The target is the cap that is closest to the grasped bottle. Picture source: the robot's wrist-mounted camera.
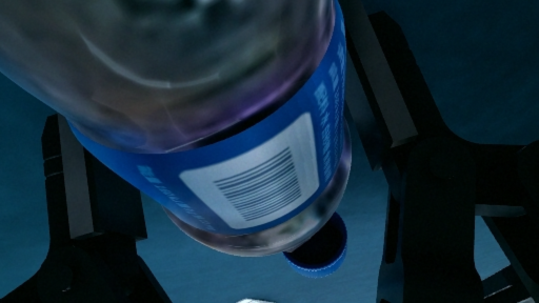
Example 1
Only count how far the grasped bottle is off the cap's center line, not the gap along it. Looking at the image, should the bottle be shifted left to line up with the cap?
No

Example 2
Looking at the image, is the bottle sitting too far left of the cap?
Yes
